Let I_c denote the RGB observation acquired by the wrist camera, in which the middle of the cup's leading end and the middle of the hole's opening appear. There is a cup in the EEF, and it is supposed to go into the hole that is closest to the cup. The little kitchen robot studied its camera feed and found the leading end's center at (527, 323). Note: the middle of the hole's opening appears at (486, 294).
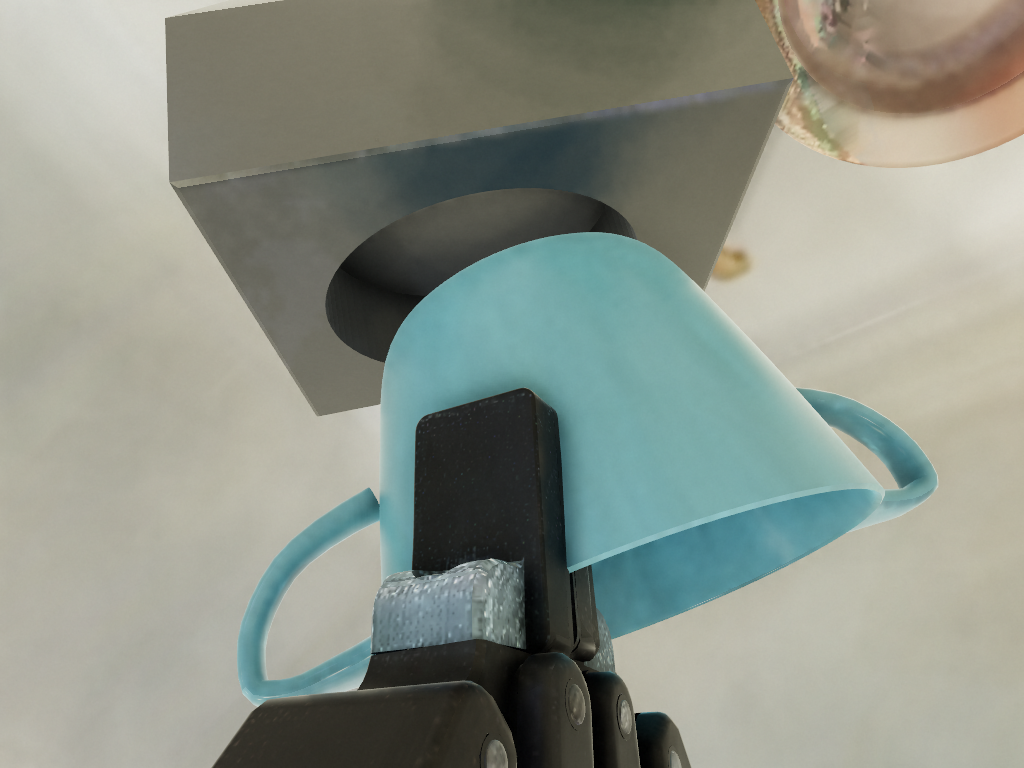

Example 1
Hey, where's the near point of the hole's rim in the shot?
(458, 195)
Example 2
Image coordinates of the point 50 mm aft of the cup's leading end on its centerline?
(607, 527)
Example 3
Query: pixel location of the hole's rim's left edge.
(333, 331)
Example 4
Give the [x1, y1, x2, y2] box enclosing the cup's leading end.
[387, 227, 659, 397]
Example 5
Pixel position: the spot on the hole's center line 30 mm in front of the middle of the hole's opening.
(509, 397)
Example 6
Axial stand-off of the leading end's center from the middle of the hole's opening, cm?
2.07 cm
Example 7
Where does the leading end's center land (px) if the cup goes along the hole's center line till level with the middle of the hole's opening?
(508, 250)
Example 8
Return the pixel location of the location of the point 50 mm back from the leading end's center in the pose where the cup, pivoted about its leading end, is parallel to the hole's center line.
(580, 536)
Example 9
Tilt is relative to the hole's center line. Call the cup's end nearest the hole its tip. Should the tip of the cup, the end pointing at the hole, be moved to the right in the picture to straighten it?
Yes
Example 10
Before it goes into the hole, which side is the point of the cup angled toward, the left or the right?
It's angled toward the left.
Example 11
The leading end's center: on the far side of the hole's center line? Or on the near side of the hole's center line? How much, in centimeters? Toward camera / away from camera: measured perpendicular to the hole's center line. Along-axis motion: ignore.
Near side, 1.71 cm
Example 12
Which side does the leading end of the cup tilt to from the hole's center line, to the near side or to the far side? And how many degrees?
Far side, 1°
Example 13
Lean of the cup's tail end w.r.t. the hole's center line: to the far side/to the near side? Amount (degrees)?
Near side, 1°
